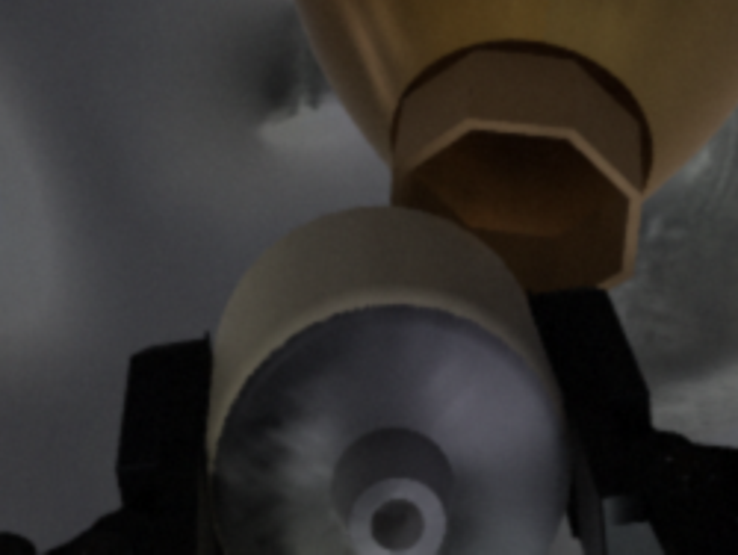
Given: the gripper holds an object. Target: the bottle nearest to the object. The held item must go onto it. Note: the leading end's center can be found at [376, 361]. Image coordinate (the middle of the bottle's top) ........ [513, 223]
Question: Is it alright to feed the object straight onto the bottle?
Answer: Not yet. Tilt the object's back end 9° to the left and 22° away from the viewer, pivoting on its leading end. Shift the object 13.9 mm to the right and 10.2 mm toward the viewer. Then slide it straight on.
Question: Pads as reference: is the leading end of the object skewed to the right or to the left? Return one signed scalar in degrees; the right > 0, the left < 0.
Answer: 1
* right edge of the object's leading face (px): [537, 374]
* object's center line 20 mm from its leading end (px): [388, 458]
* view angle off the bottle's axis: 42°
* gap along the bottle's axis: 13.8 mm
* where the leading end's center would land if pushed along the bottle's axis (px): [390, 271]
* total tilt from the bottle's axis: 24°
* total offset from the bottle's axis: 17.2 mm
